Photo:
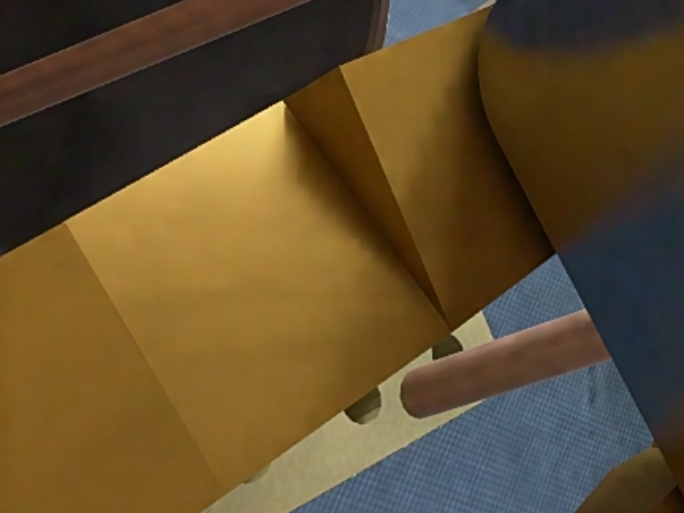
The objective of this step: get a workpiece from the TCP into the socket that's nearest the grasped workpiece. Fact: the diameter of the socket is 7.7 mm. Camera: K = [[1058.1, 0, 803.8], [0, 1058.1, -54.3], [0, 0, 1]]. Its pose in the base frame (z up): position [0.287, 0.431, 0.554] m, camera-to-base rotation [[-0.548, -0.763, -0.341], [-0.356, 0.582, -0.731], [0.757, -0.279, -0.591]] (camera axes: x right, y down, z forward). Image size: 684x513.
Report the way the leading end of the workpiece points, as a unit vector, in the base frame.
[0.00, 0.21, -0.98]
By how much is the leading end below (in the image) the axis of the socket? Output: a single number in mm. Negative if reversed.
3.2
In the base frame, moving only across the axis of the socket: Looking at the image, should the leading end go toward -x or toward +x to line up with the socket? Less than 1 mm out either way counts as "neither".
+x
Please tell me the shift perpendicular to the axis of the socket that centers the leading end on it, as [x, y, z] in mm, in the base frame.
[2.3, -2.0, -0.9]
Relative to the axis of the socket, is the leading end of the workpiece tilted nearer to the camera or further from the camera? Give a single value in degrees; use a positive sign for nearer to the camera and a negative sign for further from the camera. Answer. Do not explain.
-10
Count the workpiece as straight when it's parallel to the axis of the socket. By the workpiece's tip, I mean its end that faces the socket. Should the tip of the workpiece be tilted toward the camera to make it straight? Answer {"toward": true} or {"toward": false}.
{"toward": true}
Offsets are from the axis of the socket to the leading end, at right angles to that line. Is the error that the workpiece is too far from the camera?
No
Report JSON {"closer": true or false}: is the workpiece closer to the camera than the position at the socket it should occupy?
{"closer": true}
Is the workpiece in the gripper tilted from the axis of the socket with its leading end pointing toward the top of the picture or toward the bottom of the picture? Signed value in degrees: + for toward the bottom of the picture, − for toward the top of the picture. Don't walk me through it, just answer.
-6
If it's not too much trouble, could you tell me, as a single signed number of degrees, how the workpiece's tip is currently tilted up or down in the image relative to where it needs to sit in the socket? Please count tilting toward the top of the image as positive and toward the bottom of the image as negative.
+6°
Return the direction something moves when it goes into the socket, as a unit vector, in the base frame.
[0.00, 0.41, -0.91]
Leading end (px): [417, 393]
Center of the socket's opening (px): [360, 397]
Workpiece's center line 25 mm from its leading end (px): [544, 351]
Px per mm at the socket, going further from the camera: 5.5
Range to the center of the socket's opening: 17.7 cm
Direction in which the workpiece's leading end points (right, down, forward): [-0.82, 0.40, 0.42]
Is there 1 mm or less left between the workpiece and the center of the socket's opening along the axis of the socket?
No
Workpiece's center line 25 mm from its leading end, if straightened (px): [556, 320]
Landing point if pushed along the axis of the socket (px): [365, 420]
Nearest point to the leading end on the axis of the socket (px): [412, 370]
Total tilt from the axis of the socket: 12°
